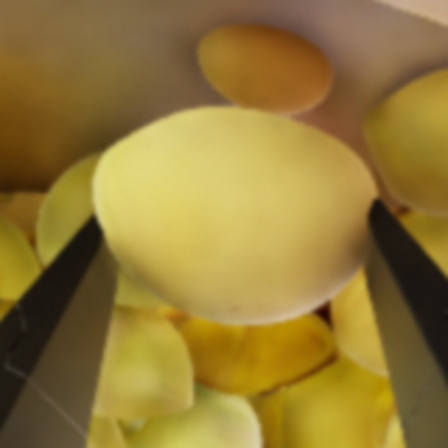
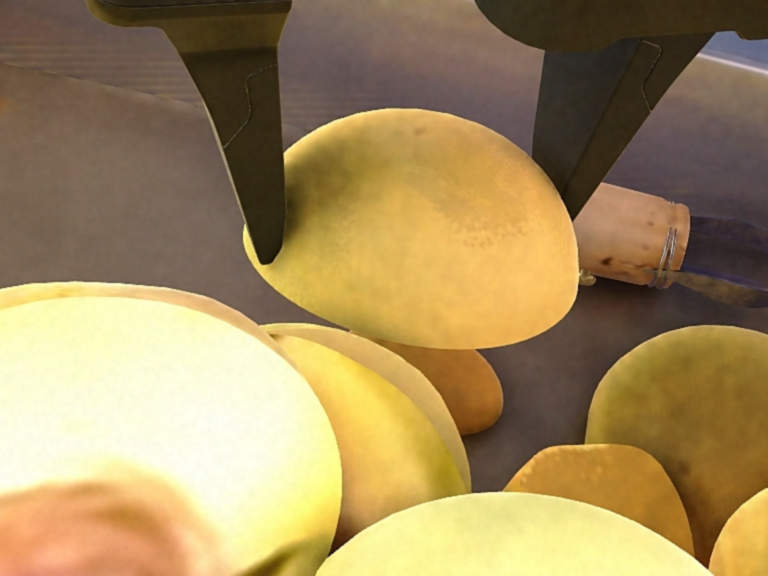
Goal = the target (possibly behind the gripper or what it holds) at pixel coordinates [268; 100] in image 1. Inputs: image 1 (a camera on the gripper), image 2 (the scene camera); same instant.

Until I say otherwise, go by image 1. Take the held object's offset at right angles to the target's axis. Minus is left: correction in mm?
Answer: 9 mm
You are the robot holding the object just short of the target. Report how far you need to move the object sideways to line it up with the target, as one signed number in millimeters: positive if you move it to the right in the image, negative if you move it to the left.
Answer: +9 mm
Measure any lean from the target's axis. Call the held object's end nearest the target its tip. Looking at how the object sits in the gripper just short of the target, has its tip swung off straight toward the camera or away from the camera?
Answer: Its tip has swung 8° away from the camera.
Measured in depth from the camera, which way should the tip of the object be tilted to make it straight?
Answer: Toward the camera
